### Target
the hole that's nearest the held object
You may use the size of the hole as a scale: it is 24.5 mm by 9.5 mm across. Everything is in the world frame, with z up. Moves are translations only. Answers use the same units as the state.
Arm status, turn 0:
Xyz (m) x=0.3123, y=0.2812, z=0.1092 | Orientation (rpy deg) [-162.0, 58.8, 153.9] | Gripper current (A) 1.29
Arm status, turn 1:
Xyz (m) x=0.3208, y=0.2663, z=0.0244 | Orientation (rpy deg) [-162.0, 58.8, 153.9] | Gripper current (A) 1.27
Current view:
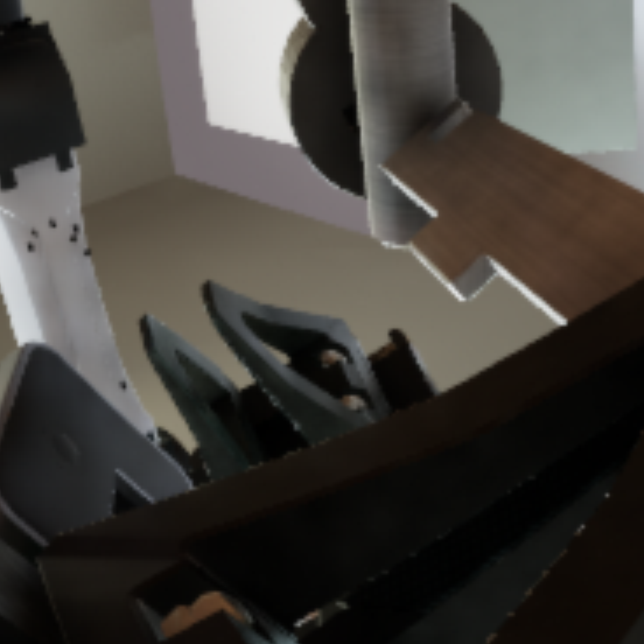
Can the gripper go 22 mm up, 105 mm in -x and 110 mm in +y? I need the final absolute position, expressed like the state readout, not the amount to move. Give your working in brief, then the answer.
Now at x=0.3208, y=0.2663, z=0.0244
Move by x=-0.1050, y=0.1100, z=0.0220
x: 0.3208 - 0.1050 = 0.2158
y: 0.2663 + 0.1100 = 0.3763
z: 0.0244 + 0.0220 = 0.0464
Final answer: x=0.2158, y=0.3763, z=0.0464
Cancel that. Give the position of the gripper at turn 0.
x=0.3123, y=0.2812, z=0.1092
